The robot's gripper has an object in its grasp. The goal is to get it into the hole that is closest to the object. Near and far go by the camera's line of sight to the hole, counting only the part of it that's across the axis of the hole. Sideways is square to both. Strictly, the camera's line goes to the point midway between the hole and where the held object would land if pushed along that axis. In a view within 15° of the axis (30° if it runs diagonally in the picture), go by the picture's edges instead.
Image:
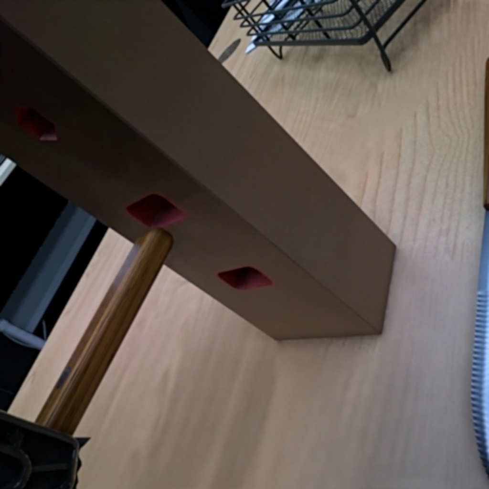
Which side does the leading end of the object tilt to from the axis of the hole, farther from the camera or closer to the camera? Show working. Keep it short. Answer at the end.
Leading end at (159, 233)
50 mm back along its center line: (86, 366)
If it were straight, that would be at (94, 368)
The difference has a component of 1.7 px farther from the camera
At about 0.57 px/mm, that's 1.7 / 0.57 = 3.0 mm
Its back end leans asin(3.0 / 50) = 3° that way, so its leading end points closer to the camera
Answer: Closer
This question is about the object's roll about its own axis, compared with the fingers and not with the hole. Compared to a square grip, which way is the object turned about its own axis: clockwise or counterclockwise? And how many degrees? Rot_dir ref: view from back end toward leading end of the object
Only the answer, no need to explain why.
Counterclockwise, 2 deg
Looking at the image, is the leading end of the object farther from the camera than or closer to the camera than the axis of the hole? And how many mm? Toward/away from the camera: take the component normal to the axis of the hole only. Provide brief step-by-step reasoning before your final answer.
Leading end at (159, 233), hole at (154, 212)
Gap along the axis ≈ 6.1 mm
Pushed straight in, it lands at (166, 219)
Its miss has a component of 1.5 px farther from the camera
Scale that way ≈ 1.35 px/mm
Offset = 1.5 / 1.35 = 1.1 mm
Answer: Farther, 1.1 mm
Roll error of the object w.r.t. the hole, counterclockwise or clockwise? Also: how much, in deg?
Counterclockwise, 7 deg
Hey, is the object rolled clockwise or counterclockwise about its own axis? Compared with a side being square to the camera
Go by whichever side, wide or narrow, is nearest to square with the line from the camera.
Clockwise
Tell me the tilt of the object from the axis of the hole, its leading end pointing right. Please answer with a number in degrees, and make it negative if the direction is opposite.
3
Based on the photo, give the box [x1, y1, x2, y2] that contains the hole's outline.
[122, 191, 188, 230]
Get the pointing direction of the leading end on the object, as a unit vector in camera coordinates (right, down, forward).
[0.36, -0.82, 0.45]
